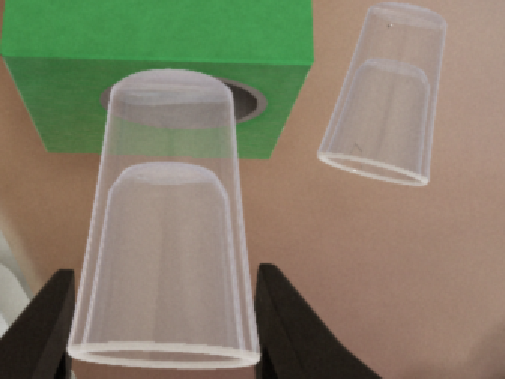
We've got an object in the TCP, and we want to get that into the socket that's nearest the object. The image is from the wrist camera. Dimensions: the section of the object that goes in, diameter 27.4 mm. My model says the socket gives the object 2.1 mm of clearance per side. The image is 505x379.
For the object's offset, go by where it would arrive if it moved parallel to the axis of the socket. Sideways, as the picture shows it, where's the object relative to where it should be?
Too far left
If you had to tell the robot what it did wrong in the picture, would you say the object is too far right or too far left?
I'd say it's too far left.
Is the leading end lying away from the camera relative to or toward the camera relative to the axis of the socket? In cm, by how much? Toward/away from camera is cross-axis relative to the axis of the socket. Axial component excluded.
Toward, 1.16 cm
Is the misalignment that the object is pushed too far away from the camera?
No
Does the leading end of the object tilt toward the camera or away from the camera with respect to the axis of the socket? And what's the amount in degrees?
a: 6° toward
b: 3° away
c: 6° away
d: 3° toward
b
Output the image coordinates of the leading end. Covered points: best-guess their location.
(171, 92)
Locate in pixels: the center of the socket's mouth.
(183, 103)
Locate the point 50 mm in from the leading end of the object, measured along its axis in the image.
(163, 354)
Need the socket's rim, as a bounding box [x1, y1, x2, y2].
[109, 77, 257, 126]
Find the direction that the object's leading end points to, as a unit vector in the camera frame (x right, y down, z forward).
[0.04, -0.91, 0.41]
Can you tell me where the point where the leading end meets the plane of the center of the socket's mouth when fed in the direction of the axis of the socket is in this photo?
(172, 84)
